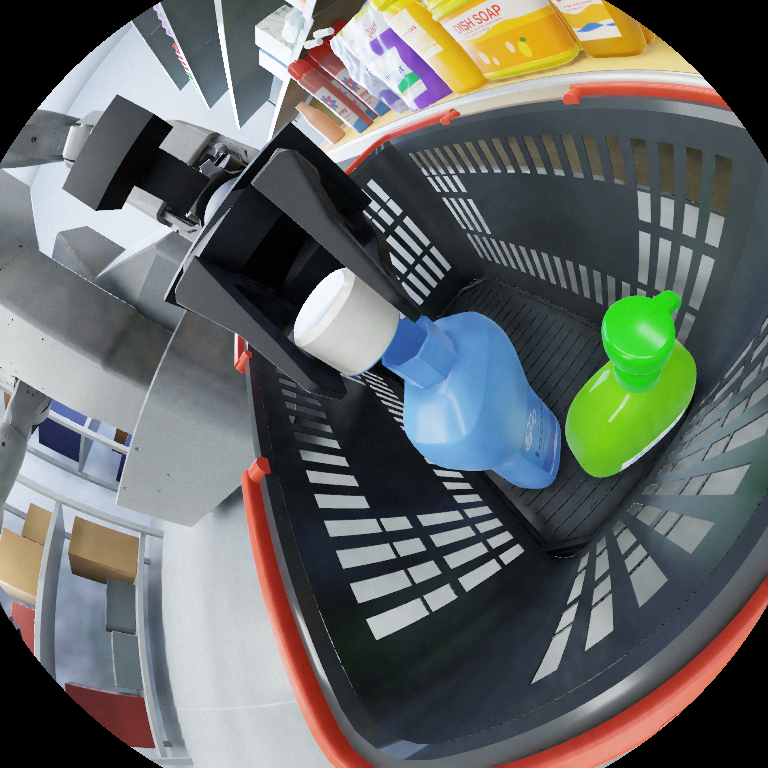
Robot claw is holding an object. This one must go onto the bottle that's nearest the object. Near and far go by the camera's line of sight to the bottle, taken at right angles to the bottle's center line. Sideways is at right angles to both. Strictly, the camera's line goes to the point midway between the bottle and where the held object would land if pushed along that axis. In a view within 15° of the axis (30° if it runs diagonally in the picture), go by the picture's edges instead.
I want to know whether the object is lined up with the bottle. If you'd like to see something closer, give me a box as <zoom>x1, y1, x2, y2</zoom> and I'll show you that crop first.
<zoom>270, 230, 470, 430</zoom>
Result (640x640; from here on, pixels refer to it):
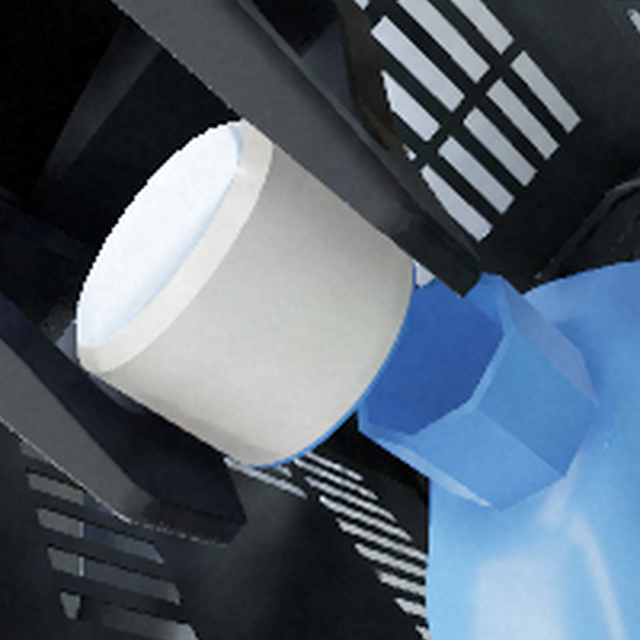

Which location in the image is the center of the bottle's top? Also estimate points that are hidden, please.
x=429, y=353

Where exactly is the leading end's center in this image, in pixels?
x=313, y=343

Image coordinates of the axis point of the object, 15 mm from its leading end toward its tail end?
x=205, y=266

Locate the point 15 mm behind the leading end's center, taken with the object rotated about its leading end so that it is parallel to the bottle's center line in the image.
x=207, y=269

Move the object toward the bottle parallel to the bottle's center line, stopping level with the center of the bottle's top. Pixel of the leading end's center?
x=397, y=403

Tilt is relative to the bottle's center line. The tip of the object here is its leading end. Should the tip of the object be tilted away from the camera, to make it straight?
Yes

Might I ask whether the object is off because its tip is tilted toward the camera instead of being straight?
Yes

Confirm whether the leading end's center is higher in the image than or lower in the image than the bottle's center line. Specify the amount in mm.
7 mm lower

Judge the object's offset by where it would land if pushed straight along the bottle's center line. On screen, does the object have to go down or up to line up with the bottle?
Up

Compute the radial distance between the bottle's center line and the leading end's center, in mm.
7
